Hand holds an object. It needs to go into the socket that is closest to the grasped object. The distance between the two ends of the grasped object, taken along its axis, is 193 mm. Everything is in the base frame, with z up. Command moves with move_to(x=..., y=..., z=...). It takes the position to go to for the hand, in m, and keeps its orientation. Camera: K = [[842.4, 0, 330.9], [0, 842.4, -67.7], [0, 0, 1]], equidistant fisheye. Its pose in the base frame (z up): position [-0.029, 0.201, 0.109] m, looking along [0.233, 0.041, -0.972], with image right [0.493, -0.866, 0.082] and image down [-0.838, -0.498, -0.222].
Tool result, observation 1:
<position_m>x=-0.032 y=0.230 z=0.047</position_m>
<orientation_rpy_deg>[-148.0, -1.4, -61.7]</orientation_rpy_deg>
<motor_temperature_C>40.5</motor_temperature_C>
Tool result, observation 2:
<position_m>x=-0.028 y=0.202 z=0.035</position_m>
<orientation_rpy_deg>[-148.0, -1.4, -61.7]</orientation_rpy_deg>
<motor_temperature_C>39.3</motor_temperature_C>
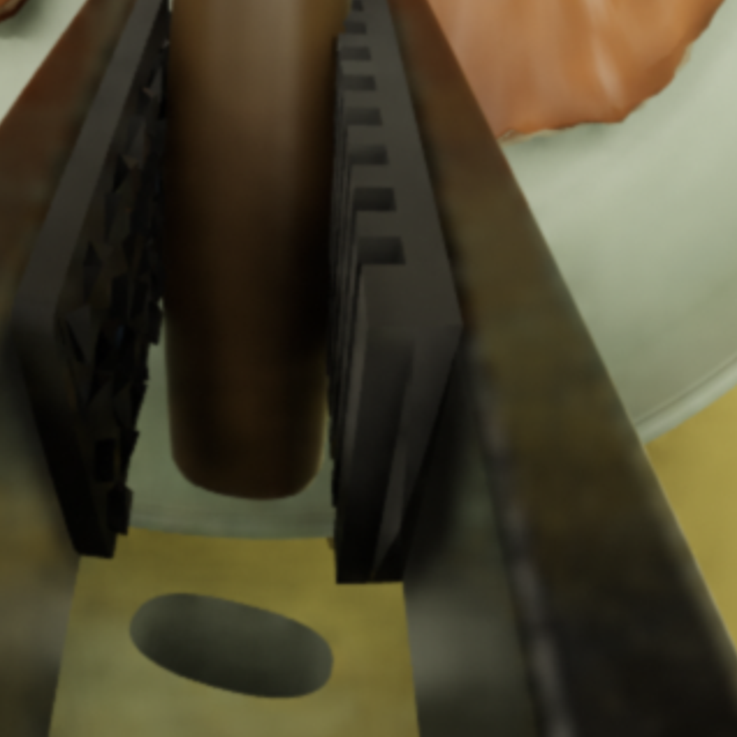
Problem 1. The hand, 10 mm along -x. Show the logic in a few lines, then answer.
Now at x=-0.028 y=0.202 z=0.035
Move by x=-0.010 y=0.000 z=0.000
x: -0.028 - 0.010 = -0.038
y: 0.202 + 0.000 = 0.202
z: 0.035 + 0.000 = 0.035
Answer: move_to(x=-0.038, y=0.202, z=0.035)
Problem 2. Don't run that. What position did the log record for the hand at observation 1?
x=-0.032 y=0.230 z=0.047
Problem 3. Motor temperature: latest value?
39.3 C
